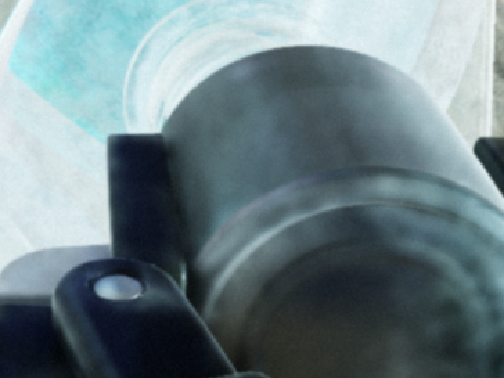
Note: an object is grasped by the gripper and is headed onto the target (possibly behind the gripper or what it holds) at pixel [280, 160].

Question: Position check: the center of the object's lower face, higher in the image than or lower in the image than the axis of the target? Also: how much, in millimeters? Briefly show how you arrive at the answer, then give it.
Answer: Leading end at (306, 193), target at (280, 160)
Gap along the axis ≈ 20.0 mm
Pushed straight on, it lands at (281, 159)
Its miss has a component of 1.7 px toward the top of the picture
Scale that way ≈ 6.69 px/mm
Offset = 1.7 / 6.69 = 0.3 mm
Answer: 0.3 mm higher
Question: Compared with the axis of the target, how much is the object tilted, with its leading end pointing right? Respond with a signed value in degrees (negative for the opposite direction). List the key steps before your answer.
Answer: Leading end at (306, 193)
30 mm back along its center line: (350, 303)
If it were straight, that would be at (356, 263)
The difference has a component of 4.3 px left
At about 9.06 px/mm, that's 4.3 / 9.06 = 0.5 mm
Its back end leans asin(0.5 / 30) = 1° that way, so its leading end points right
Answer: +1
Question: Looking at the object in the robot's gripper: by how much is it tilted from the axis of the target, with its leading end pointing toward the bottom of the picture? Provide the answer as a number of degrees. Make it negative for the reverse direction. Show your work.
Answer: Leading end at (306, 193)
30 mm back along its center line: (350, 303)
If it were straight, that would be at (356, 263)
The difference has a component of 41.2 px toward the bottom of the picture
At about 8.95 px/mm, that's 41.2 / 8.95 = 4.6 mm
Its back end leans asin(4.6 / 30) = 9° that way, so its leading end points toward the top of the picture
Answer: -9
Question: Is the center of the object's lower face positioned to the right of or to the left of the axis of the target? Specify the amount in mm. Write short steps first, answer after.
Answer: Leading end at (306, 193), target at (280, 160)
Gap along the axis ≈ 20.0 mm
Pushed straight on, it lands at (281, 159)
Its miss has a component of 0.4 px right
Scale that way ≈ 6.74 px/mm
Offset = 0.4 / 6.74 = 0.1 mm
Answer: 0.1 mm right
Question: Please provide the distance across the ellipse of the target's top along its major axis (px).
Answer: 235
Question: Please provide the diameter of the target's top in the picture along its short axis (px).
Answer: 227
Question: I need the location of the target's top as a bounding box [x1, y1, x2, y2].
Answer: [164, 45, 395, 275]
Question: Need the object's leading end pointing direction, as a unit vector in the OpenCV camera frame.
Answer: [0.00, -0.21, 0.98]
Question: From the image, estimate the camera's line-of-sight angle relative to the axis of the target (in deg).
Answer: 16
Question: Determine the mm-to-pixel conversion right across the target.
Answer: 6.7
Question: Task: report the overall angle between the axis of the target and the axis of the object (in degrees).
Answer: 9
